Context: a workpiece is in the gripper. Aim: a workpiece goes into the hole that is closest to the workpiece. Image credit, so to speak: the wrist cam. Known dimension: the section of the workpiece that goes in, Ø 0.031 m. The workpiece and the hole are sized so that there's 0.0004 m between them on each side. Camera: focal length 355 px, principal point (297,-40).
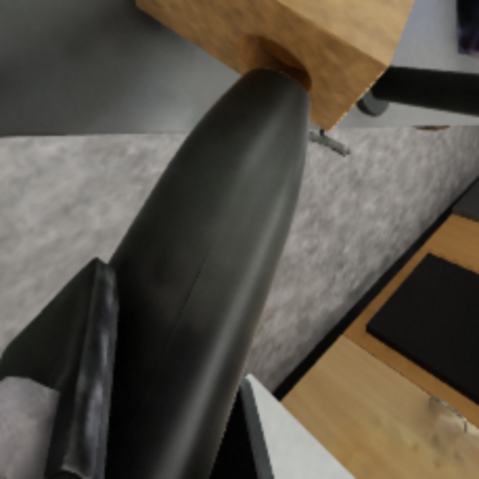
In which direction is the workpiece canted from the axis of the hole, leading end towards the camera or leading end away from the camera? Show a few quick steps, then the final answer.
If it were straight, the workpiece would be seen about 67° from end-on
It's seen about 65° from end-on
Its back end leans 67 - 65 = 2° towards the camera, so its leading end points away from the camera
Answer: away

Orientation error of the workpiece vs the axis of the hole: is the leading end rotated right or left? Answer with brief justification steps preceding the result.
Leading end at (278,86)
50 mm back along its center line: (200,255)
If it were straight, that would be at (181,243)
The difference has a component of 22.3 px right
At about 3.93 px/mm, that's 22.3 / 3.93 = 5.7 mm
Its back end leans asin(5.7 / 50) = 7° that way, so its leading end points left
Answer: left

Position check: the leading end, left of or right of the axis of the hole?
right

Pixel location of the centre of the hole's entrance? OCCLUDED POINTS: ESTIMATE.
(272,65)

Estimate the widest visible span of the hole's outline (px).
89

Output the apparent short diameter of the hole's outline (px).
39

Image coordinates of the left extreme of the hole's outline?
(236,40)

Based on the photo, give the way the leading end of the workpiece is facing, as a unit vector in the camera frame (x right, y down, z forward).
[0.36, -0.62, 0.69]

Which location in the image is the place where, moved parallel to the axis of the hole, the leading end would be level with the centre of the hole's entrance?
(284,76)

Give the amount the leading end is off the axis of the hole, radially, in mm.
6.2
